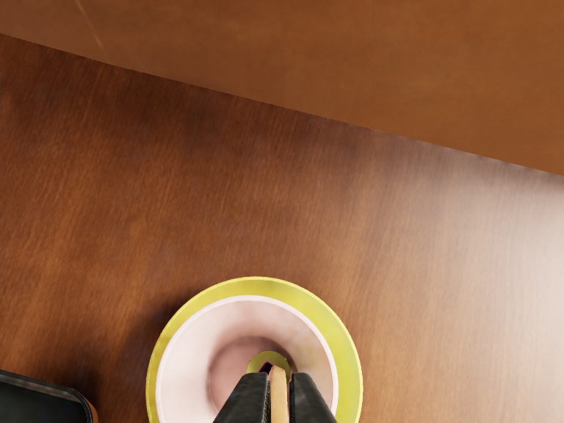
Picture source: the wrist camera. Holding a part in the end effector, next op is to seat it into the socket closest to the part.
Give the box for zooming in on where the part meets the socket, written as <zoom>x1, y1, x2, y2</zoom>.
<zoom>230, 323, 330, 423</zoom>
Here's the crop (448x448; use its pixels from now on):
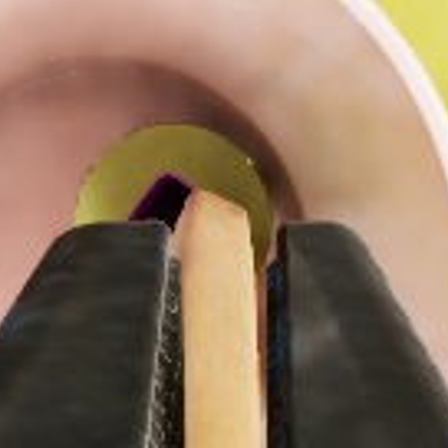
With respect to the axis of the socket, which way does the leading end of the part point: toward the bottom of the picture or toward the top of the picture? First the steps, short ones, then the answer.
Leading end at x=209, y=227
50 mm back along its center line: x=206, y=262
If it were straight, that would be at x=209, y=223
The difference has a component of 39.1 px toward the bottom of the picture
At about 11.39 px/mm, that's 39.1 / 11.39 = 3.4 mm
Its back end leans asin(3.4 / 50) = 4° that way, so its leading end points toward the top of the picture
Answer: up
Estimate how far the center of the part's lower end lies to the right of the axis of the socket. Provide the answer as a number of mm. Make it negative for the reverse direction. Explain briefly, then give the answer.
Leading end at x=209, y=227, socket at x=172, y=224
Gap along the axis ≈ 1.4 mm
Pushed straight in, it lands at x=209, y=227
Its miss has a component of 37.2 px to the right
Scale that way ≈ 8.99 px/mm
Offset = 37.2 / 8.99 = 4.1 mm
Answer: 4.1
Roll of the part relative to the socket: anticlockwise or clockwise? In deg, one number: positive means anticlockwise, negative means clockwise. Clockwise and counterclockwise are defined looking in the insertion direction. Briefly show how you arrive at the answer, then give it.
Across its leading end, its midline runs from x=180, y=214 to x=238, y=240
Matched to the socket, that would run from x=184, y=207 to x=234, y=247
So it's rolled about 14° anticlockwise
Answer: 14
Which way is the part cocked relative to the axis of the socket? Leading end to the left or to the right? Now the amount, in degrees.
0°
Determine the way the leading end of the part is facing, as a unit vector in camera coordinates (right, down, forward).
[0.00, 0.22, 0.98]
